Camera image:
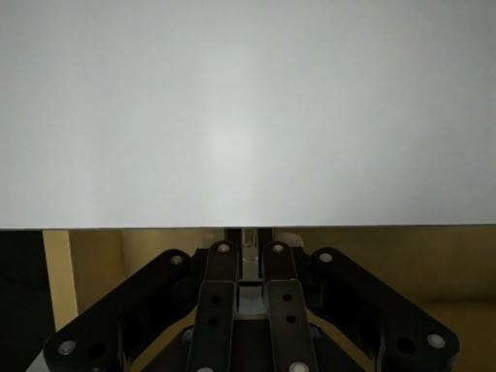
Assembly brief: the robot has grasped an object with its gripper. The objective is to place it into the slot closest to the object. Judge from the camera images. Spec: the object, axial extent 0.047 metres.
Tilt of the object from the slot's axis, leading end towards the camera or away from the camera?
Away
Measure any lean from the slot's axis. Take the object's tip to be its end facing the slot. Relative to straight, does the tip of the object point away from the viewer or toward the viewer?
away
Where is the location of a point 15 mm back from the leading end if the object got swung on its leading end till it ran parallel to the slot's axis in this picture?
(249, 235)
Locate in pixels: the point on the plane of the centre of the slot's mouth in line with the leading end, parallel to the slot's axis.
(249, 281)
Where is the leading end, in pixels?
(249, 262)
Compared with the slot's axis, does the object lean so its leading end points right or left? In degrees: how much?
0 deg
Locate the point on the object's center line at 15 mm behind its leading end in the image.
(249, 237)
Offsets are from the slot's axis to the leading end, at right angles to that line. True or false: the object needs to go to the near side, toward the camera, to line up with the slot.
True
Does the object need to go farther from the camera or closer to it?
Closer to the camera, by 2.7 mm.
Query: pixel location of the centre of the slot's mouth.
(250, 283)
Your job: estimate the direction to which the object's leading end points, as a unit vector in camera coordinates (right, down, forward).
[0.00, 0.93, 0.38]
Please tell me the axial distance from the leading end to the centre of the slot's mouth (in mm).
11.0 mm
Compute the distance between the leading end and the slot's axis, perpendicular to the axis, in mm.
2.7 mm
